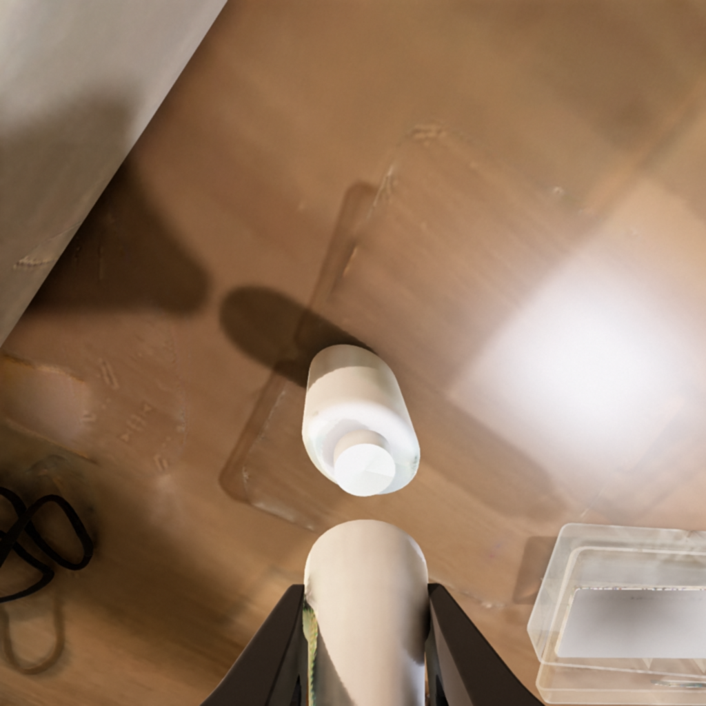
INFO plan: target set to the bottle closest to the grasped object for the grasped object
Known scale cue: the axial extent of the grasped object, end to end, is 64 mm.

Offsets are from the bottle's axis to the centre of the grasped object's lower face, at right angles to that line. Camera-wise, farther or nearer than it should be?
Farther
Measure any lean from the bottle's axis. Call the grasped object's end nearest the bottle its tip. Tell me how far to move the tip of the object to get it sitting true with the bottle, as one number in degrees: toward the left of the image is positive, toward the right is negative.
4°
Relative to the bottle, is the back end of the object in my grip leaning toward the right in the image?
No
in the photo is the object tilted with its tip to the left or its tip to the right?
right
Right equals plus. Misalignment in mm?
-1.9 mm
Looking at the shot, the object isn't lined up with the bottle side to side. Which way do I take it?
Right
